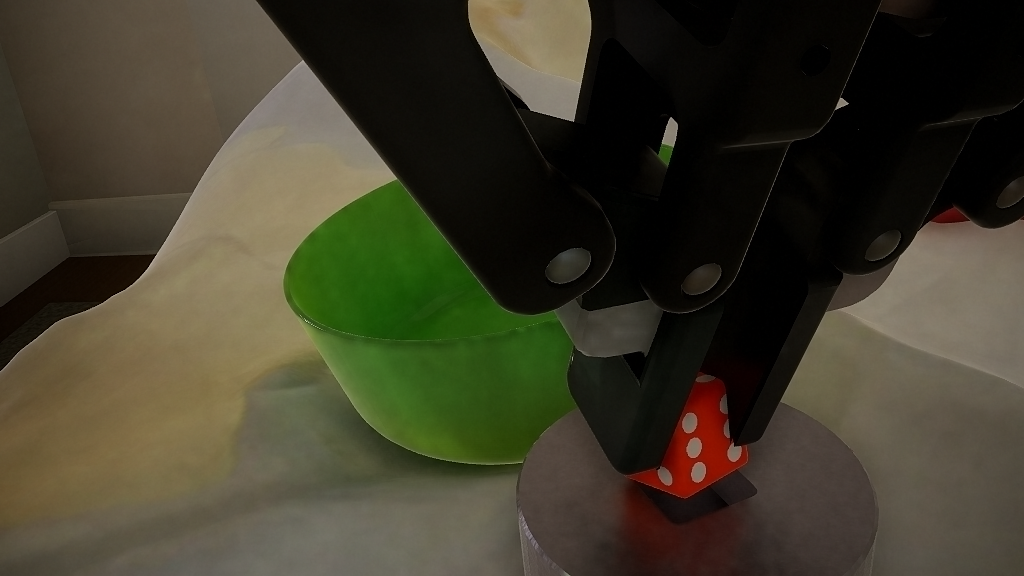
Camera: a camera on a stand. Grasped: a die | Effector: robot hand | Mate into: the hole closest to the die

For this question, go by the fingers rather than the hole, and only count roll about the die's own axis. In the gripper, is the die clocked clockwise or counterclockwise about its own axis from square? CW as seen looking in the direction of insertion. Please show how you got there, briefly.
Across its lower end, its midline runs from (651, 490) to (717, 453)
Square in the fingers, that would run from (644, 487) to (723, 456)
So it's rolled about 13° counterclockwise
So: counterclockwise

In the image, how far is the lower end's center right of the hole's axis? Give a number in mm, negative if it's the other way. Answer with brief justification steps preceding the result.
Lower end at (685, 471), hole at (689, 479)
Gap along the axis ≈ 2.3 mm
Pushed straight in, it lands at (685, 482)
Its miss has a component of 4.6 px left
Scale that way ≈ 6.15 px/mm
Offset = 4.6 / 6.15 = 0.7 mm
So: -0.7

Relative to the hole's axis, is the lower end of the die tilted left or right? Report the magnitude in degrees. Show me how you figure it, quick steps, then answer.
Lower end at (685, 471)
10 mm back along its center line: (674, 415)
If it were straight, that would be at (685, 422)
The difference has a component of 10.5 px left
At about 6.34 px/mm, that's 10.5 / 6.34 = 1.7 mm
Its back end leans asin(1.7 / 10) = 10° that way, so its lower end points right
So: right, 10°

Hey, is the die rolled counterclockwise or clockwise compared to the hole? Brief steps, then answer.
Across its lower end, its midline runs from (651, 490) to (717, 453)
Matched to the hole, that would run from (644, 486) to (724, 456)
So it's rolled about 14° counterclockwise
So: counterclockwise

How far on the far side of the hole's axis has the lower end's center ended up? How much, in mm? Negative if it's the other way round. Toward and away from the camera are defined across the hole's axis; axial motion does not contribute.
-0.7

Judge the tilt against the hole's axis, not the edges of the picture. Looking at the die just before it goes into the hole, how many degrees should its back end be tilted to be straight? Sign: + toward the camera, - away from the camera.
+13°

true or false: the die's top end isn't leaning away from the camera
false

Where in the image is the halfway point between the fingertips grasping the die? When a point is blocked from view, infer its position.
(660, 413)

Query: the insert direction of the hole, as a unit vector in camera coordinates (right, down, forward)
[0.09, 0.89, 0.46]
